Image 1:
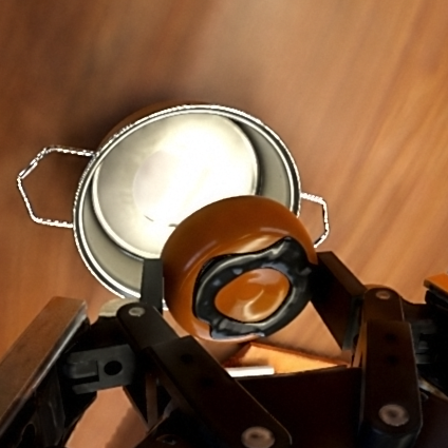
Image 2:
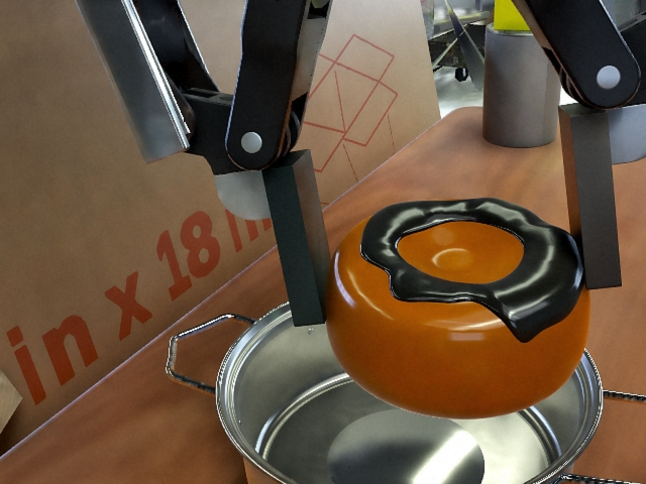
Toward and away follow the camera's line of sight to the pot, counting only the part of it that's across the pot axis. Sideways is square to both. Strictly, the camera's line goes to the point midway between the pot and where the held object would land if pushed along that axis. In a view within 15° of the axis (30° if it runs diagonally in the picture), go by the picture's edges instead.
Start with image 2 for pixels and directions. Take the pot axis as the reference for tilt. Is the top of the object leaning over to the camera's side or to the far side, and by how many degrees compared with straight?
To the camera's side, 4 degrees.
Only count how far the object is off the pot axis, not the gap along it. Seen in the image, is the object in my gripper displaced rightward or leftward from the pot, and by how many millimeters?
Rightward, 12.2 mm
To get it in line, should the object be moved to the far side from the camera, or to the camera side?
To the far side from the camera, 8.6 mm.
